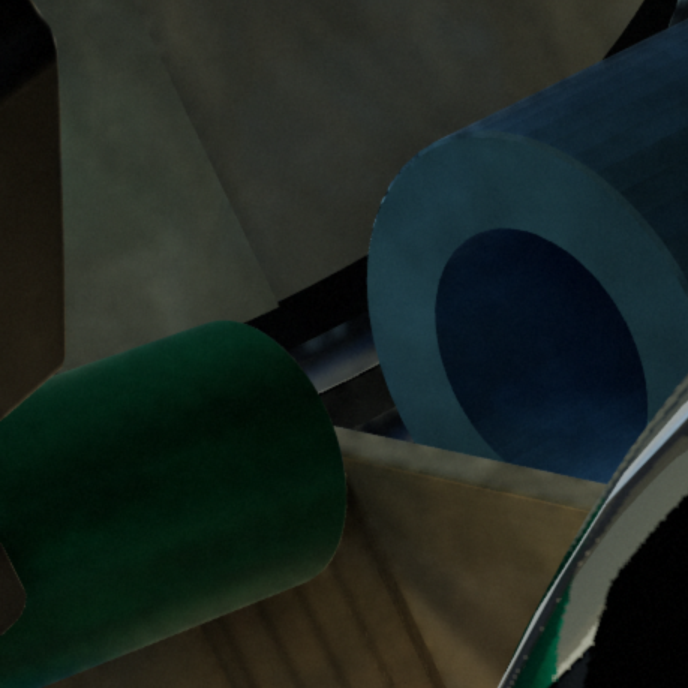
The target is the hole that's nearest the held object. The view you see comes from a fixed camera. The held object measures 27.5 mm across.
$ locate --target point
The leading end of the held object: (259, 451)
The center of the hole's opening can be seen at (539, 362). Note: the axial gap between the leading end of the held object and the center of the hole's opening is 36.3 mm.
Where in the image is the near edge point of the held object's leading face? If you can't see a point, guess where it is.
(331, 411)
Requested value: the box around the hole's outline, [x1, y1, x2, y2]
[435, 228, 647, 492]
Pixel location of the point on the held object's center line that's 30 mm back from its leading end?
(15, 542)
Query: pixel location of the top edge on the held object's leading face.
(204, 324)
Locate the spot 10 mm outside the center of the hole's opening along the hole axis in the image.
(474, 397)
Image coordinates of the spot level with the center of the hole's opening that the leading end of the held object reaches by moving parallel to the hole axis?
(505, 320)
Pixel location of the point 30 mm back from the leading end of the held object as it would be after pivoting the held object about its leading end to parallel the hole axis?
(35, 571)
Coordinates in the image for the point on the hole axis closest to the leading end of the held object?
(295, 495)
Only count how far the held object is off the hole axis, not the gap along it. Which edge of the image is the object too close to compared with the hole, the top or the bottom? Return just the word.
top
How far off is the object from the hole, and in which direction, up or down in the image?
5.5 mm up
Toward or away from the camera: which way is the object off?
Away from the camera
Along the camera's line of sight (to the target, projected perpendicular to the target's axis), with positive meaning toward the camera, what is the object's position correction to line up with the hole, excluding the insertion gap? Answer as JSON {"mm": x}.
{"mm": 1.6}
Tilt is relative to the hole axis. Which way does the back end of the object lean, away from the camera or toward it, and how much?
Away from the camera, 2 degrees.
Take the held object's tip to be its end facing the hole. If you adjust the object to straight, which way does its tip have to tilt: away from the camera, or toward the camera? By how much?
Away from the camera, 2 degrees
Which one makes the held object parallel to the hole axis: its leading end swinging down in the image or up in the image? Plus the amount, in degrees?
up, 6°
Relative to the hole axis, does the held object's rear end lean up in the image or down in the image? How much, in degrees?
up, 6°
